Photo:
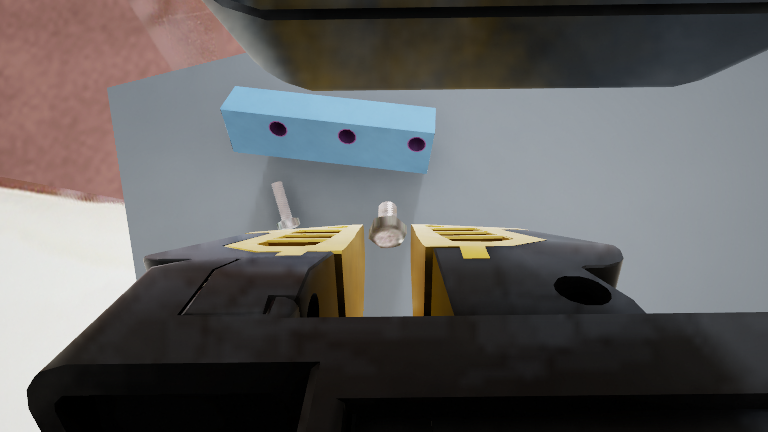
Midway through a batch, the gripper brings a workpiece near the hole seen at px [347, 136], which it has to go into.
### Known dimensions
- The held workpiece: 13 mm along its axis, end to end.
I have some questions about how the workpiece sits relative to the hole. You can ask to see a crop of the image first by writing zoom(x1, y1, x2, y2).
zoom(300, 120, 480, 300)
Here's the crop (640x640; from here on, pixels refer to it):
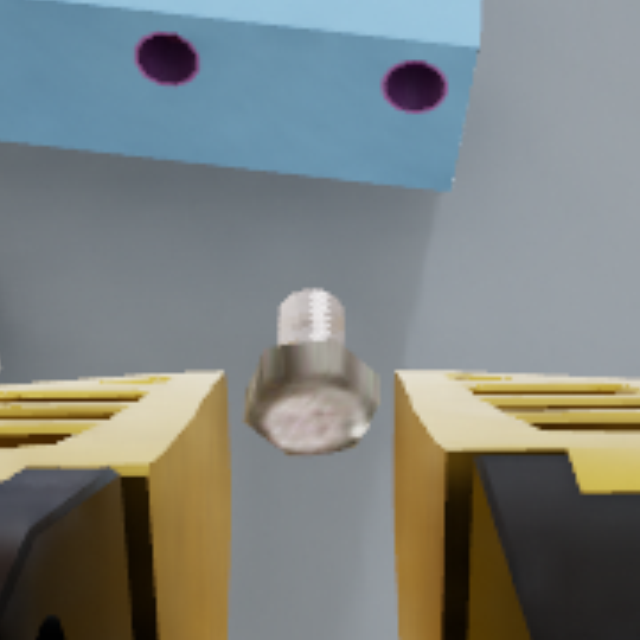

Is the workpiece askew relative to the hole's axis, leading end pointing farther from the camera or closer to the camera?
Farther

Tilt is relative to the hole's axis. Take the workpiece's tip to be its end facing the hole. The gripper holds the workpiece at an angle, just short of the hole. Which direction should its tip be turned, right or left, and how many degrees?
Right, 4.6 degrees

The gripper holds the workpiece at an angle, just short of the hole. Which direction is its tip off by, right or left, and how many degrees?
Left, 4.6 degrees

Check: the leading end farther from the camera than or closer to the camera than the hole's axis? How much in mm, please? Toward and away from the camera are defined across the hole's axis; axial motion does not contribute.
Closer, 6.6 mm

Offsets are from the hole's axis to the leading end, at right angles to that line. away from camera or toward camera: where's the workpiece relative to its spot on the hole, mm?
toward camera, 6.6 mm

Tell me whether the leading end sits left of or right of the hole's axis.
Right

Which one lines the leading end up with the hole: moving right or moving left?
Left
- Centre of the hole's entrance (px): [167, 59]
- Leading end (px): [311, 313]
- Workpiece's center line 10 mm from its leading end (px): [311, 393]
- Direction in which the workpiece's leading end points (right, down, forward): [0.01, -0.70, 0.72]
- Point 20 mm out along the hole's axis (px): [134, 179]
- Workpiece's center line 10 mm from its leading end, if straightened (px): [299, 399]
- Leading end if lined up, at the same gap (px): [96, 317]
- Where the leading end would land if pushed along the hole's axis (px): [346, 50]
